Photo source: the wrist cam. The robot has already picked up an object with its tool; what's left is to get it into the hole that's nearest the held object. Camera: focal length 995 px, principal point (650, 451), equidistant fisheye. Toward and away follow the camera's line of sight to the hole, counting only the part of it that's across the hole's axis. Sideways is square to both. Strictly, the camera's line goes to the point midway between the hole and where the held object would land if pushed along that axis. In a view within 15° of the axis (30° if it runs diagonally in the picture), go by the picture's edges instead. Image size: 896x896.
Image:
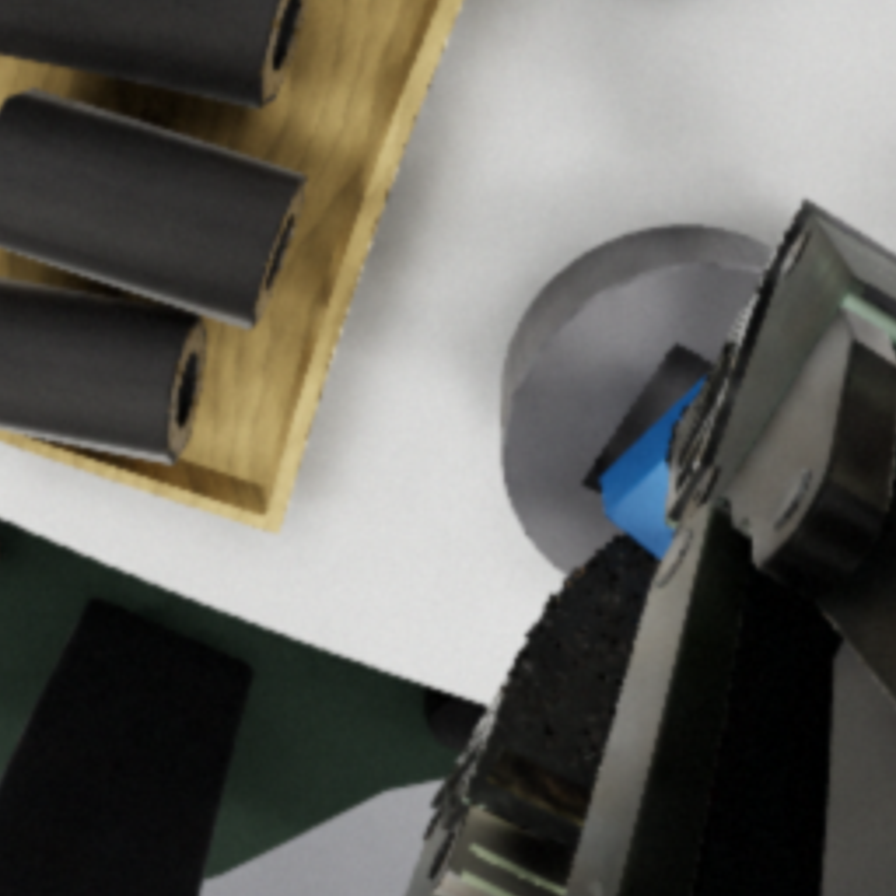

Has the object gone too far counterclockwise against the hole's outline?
No
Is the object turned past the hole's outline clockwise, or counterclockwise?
clockwise
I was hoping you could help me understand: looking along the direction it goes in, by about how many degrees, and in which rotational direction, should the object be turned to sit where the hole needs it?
12.3° counterclockwise
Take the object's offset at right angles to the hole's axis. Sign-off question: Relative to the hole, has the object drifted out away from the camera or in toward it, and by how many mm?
Out away from the camera, 1.5 mm
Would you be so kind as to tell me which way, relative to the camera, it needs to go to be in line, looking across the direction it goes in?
Toward the camera
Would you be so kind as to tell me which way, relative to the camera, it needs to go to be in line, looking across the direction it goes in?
Toward the camera
